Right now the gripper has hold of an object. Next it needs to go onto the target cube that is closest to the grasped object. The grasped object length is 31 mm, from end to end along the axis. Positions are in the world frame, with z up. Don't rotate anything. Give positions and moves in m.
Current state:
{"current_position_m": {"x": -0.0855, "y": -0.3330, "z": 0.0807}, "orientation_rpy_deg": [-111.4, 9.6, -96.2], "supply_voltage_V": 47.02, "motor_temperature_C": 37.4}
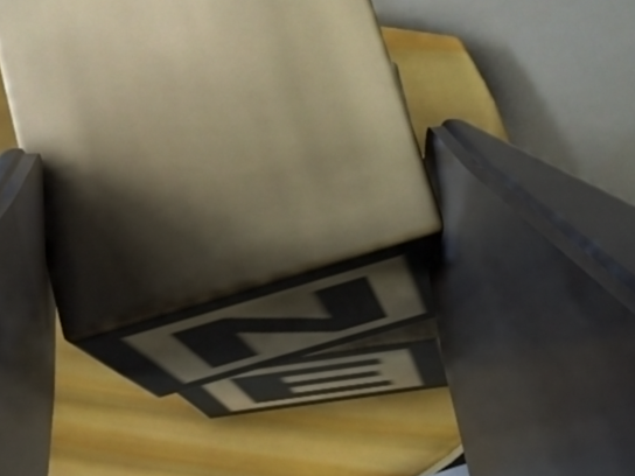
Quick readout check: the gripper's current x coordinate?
-0.0855
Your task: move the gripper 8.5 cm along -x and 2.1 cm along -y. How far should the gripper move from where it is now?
{"x": -0.0850, "y": -0.0210, "z": 0.0000}
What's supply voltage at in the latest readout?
47.02 V
